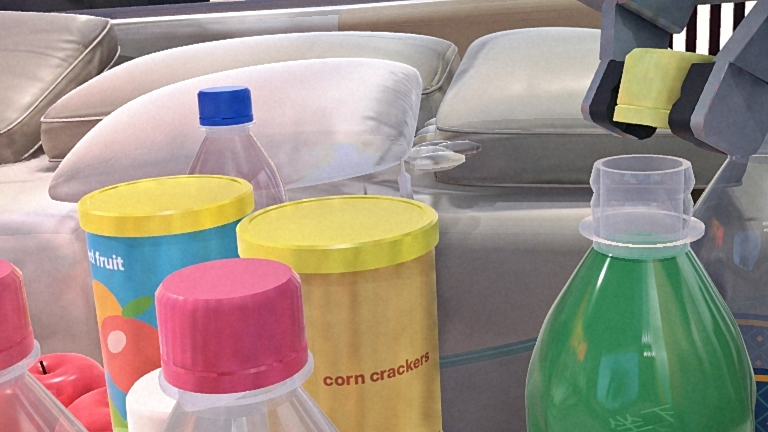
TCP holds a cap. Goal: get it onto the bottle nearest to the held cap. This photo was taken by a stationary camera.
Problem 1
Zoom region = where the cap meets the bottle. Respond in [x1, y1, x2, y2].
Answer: [468, 0, 768, 300]
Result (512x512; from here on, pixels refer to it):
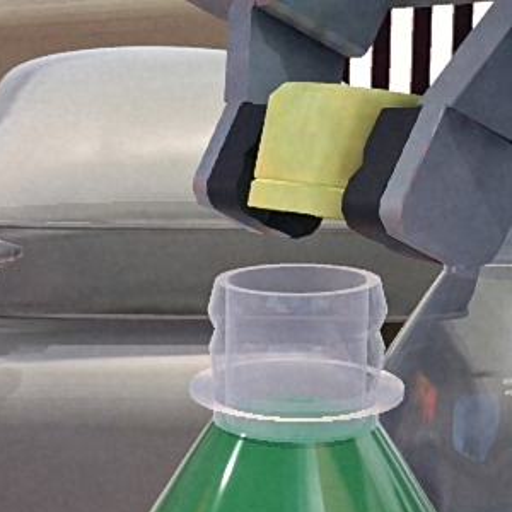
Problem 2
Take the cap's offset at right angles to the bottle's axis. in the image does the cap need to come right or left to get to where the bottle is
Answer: left
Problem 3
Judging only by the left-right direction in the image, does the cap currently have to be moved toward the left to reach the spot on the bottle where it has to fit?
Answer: Yes
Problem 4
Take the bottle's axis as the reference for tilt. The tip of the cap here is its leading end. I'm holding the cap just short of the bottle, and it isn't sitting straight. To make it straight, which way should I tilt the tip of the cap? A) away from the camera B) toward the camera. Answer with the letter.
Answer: A
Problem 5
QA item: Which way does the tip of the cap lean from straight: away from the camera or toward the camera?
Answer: The tip leans 10° toward the camera.
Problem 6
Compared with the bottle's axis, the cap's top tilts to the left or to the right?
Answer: right
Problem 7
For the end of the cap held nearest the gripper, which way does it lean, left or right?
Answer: right
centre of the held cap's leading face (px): (348, 220)
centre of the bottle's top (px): (297, 279)
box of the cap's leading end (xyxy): [247, 205, 452, 236]
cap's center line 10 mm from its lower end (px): (360, 156)
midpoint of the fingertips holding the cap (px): (316, 242)
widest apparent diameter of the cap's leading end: 207 px
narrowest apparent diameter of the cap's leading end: 3 px
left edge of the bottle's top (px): (213, 278)
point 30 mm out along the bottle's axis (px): (300, 86)
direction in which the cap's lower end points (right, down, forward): [-0.15, 0.98, 0.13]
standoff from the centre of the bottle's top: 9.0 mm
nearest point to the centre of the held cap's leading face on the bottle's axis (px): (297, 222)
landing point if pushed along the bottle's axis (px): (347, 277)
